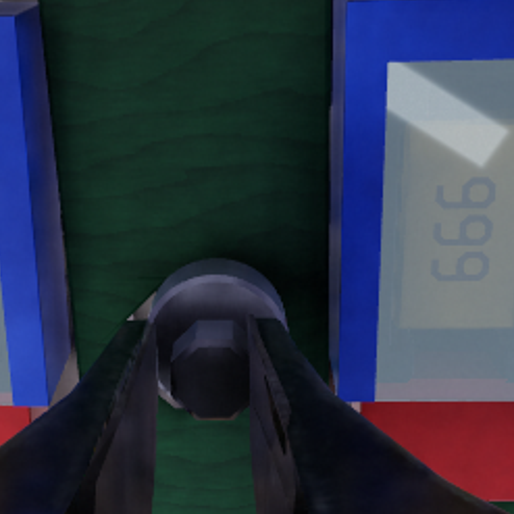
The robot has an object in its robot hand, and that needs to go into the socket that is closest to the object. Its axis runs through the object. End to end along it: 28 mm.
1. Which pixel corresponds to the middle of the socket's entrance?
(200, 347)
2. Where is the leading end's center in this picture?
(217, 322)
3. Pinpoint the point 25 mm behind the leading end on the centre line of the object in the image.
(214, 375)
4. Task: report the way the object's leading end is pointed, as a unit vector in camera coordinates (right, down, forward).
[0.03, -0.22, 0.97]
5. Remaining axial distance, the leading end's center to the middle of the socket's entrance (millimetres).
5 mm
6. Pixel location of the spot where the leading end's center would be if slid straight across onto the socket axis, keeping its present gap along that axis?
(199, 360)
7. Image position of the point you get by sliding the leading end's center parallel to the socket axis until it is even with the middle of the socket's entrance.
(217, 311)
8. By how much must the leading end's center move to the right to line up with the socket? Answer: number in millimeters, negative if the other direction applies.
-3
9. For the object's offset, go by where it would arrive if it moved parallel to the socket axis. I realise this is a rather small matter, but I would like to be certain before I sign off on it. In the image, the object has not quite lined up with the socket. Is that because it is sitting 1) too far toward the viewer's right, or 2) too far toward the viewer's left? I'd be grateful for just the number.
1
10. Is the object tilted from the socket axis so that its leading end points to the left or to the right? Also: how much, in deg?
Left, 0.4 degrees
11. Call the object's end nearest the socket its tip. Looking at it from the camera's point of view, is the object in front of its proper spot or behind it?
front
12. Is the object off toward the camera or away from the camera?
toward the camera
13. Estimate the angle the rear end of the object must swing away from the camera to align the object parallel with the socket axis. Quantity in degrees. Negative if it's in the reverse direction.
7.0
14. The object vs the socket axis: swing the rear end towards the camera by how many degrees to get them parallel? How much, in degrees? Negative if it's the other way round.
-7.0
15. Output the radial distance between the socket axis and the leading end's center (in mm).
9 mm
